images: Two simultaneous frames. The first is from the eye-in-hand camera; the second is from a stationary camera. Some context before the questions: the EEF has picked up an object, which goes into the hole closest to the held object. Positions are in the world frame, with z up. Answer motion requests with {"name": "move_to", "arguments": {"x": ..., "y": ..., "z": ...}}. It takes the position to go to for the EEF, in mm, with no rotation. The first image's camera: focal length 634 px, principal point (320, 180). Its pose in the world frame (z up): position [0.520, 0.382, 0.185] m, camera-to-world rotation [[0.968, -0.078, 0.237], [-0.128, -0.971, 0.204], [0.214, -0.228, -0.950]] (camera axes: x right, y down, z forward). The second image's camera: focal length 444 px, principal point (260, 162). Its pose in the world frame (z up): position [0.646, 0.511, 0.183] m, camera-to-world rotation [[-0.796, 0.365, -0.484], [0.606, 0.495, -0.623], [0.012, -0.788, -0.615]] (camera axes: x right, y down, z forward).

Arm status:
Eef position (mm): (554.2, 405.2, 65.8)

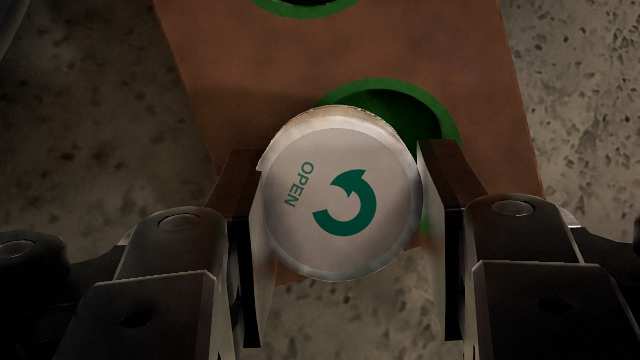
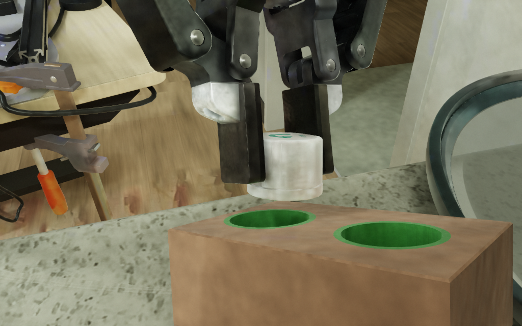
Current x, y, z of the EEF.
(554.2, 405.2, 65.8)

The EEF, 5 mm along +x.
{"name": "move_to", "arguments": {"x": 559.2, "y": 405.2, "z": 65.8}}
